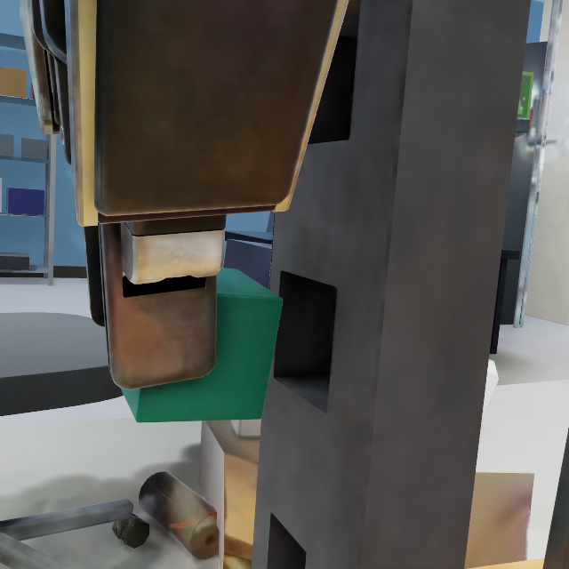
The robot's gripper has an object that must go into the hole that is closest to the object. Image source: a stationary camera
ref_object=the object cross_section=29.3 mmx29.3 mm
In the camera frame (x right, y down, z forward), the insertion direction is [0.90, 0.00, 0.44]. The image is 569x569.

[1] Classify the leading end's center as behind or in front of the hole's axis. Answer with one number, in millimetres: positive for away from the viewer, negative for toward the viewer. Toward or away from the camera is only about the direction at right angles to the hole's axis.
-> -0.1

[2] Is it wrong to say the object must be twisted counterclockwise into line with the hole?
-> No

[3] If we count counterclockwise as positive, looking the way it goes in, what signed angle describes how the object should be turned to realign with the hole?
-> 6°

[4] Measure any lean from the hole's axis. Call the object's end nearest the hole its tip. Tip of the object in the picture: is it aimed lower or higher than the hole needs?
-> lower

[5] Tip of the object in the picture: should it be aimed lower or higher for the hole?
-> higher

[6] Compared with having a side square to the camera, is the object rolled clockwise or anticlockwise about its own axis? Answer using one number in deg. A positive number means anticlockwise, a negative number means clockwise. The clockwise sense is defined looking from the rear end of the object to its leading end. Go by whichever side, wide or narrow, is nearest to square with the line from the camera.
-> -18

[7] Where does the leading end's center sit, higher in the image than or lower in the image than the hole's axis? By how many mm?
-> lower, 0.1 mm
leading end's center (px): (249,339)
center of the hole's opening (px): (302,337)
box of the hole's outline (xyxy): [273, 269, 337, 414]
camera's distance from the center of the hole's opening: 16.0 cm
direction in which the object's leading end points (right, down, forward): [0.89, 0.07, 0.45]
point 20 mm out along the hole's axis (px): (229,339)
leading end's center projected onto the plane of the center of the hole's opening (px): (302,337)
